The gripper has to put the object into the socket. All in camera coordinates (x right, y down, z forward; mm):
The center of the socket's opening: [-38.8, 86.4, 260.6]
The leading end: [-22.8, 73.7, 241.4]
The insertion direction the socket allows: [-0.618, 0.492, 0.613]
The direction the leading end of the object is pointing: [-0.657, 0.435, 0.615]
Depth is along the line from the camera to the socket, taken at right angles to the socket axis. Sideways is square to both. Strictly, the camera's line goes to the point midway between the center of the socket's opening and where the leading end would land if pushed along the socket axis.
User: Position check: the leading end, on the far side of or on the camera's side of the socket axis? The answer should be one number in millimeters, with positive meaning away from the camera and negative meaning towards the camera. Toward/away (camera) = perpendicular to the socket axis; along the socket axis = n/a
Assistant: -2.5
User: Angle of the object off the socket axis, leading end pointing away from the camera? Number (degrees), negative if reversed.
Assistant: -1
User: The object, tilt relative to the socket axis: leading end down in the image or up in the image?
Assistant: up
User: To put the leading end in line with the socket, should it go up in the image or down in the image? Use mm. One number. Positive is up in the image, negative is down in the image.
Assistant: 0.7
